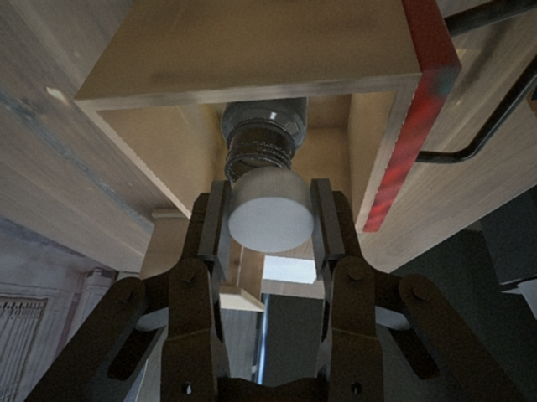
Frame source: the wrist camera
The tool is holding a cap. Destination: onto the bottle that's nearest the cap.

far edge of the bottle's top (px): [255, 193]
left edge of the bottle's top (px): [223, 172]
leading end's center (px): [270, 197]

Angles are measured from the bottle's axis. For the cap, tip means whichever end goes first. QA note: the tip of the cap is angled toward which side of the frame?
Left
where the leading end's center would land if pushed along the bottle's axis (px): [272, 178]

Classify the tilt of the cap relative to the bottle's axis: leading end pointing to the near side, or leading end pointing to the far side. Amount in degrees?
17.8° to the far side
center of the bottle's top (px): [256, 177]
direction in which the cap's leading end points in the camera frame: [0.00, -0.70, 0.72]

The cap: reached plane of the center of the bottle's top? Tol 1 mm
no
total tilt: 18.2°
